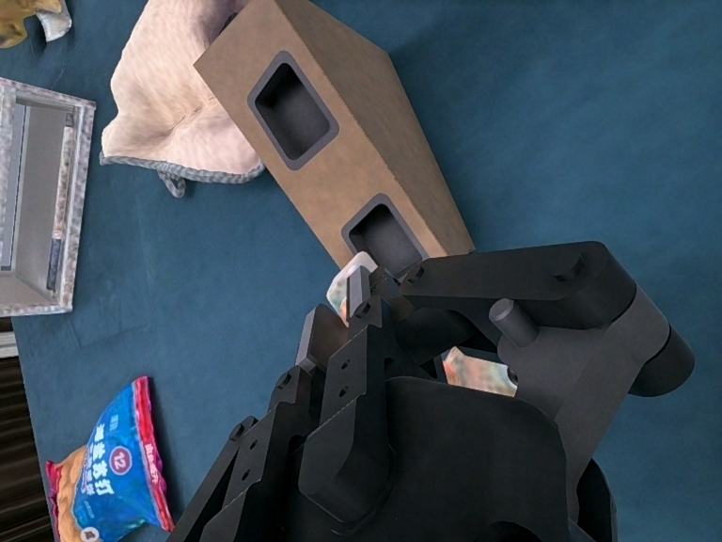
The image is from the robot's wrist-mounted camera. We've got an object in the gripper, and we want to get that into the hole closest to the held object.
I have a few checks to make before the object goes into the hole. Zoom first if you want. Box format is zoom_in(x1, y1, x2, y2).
zoom_in(250, 140, 510, 400)
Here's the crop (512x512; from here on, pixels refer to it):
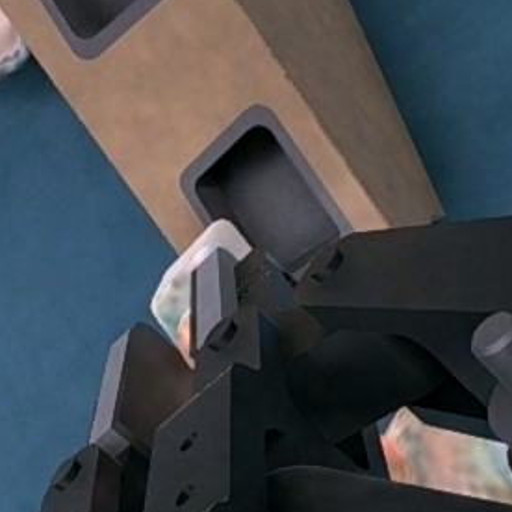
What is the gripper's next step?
Swing the object's tail end 13° left and 8° down in the image, pivoting on its leading end. Move the object 4 mm right and 16 mm up in the image. Then slide it straight in.
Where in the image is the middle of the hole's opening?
(261, 209)
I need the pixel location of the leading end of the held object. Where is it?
(227, 293)
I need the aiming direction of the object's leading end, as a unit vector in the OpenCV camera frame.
[0.09, -0.28, 0.95]
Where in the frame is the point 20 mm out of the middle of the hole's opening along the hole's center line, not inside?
(233, 244)
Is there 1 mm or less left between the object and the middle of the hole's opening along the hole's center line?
No
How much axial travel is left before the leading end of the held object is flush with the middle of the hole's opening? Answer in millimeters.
11 mm
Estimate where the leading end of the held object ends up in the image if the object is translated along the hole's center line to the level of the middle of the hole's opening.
(242, 273)
